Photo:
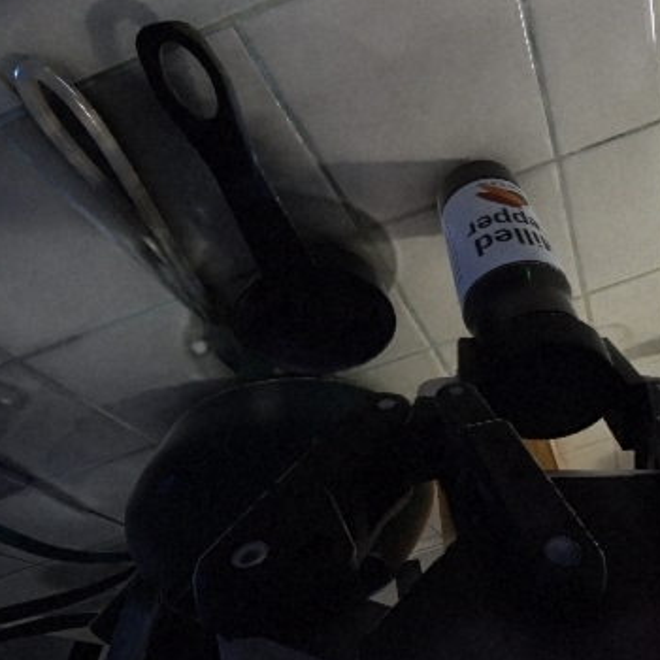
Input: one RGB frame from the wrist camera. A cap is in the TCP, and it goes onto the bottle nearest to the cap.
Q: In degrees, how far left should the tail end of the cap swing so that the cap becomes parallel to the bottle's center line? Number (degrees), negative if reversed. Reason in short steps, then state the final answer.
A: Leading end at (539, 364)
10 mm back along its center line: (544, 386)
If it were straight, that would be at (549, 389)
The difference has a component of 3.2 px left
At about 3.15 px/mm, that's 3.2 / 3.15 = 1.0 mm
Its tail end leans asin(1.0 / 10) = 6° that way, so its leading end points right
Answer: -6
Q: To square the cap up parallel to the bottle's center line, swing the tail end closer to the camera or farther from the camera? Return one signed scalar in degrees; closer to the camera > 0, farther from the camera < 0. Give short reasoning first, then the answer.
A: If it were straight, the cap would be seen about 56° from end-on
It's seen about 46° from end-on
Its tail end leans 56 - 46 = 10° closer to the camera, so its leading end points farther from the camera
Answer: -10
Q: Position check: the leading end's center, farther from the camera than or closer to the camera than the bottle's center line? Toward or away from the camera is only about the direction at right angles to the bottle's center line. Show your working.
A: Leading end at (539, 364), bottle at (532, 348)
Gap along the axis ≈ 10.7 mm
Pushed straight on, it lands at (531, 339)
Its miss has a component of 8.7 px closer to the camera
Scale that way ≈ 1.7 px/mm
Offset = 8.7 / 1.7 = 5.1 mm
Answer: closer
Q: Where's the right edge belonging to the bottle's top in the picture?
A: (585, 330)
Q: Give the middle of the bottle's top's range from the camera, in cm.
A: 16.8 cm
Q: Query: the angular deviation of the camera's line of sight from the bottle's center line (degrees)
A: 54
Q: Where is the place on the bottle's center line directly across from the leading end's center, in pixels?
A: (541, 372)
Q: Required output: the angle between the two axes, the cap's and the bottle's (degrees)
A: 12
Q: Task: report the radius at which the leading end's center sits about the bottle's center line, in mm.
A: 5.2
